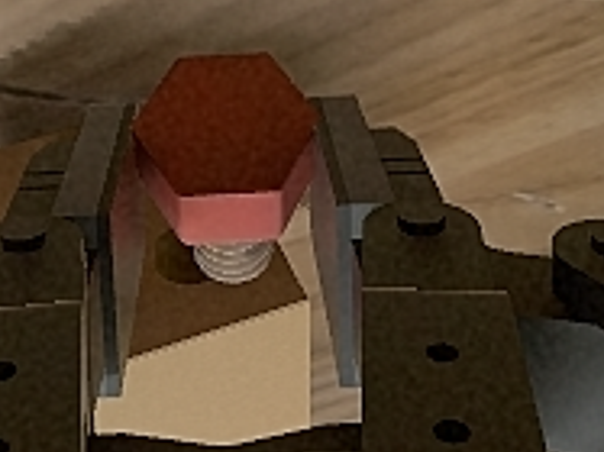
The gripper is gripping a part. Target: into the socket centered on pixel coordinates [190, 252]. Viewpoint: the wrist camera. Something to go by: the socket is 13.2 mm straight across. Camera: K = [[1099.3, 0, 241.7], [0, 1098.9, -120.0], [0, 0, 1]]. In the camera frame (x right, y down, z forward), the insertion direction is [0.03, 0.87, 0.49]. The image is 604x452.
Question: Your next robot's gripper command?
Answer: Tilt the part's rear end 14° away from the camera, pivoting on its leading end. Move the part 6.9 mm left and 11.3 mm away from the camera. Then guide it straight in.
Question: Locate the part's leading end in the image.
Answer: (233, 247)
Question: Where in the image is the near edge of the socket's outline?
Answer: (191, 284)
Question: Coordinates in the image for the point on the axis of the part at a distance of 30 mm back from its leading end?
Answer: (226, 136)
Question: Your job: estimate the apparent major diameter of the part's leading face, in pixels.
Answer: 80 px
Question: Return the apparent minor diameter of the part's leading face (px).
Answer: 74 px
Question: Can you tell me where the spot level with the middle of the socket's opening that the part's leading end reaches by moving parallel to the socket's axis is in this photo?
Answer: (236, 305)
